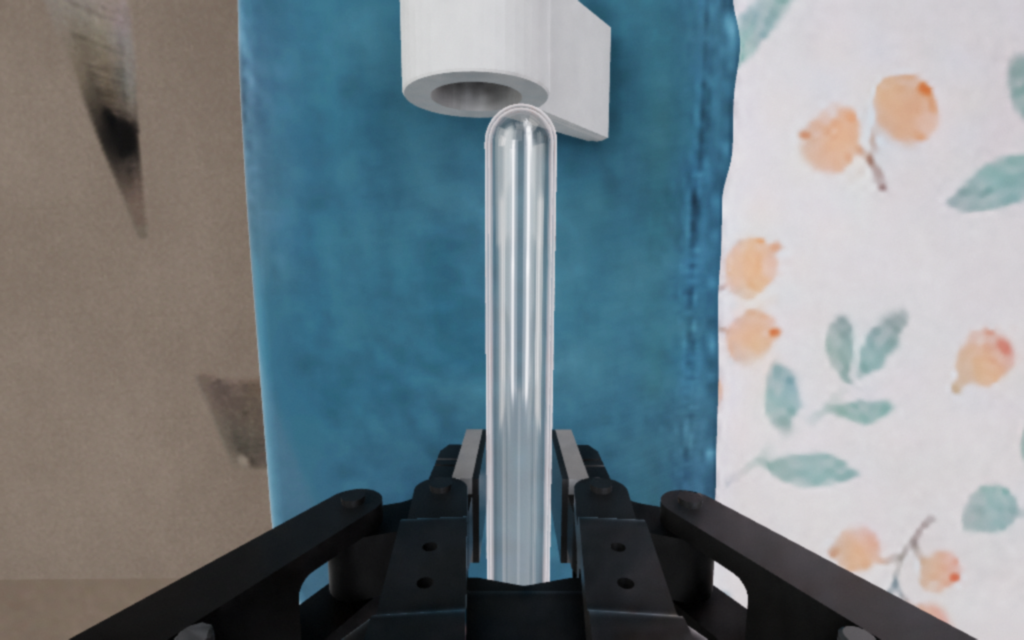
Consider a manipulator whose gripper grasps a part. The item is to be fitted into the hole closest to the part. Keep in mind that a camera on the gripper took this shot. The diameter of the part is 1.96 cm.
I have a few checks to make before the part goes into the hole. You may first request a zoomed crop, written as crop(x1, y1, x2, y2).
crop(350, 40, 700, 390)
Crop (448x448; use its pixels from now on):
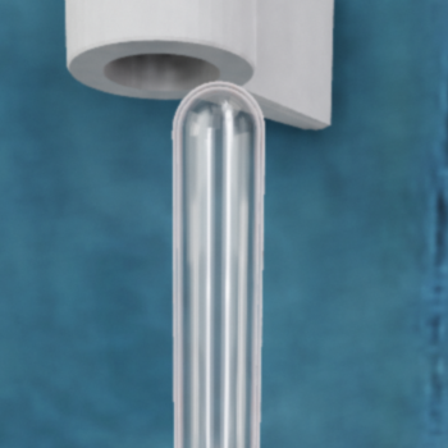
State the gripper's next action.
Shift the part 11.9 mm left. Then slide it straight in.
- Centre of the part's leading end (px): [218, 83]
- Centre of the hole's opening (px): [162, 73]
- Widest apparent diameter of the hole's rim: 117 px
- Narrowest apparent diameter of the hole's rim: 38 px
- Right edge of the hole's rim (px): [220, 74]
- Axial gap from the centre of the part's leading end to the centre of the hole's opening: 1.4 mm
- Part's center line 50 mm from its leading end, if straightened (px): [218, 320]
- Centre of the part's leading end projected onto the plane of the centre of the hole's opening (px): [219, 76]
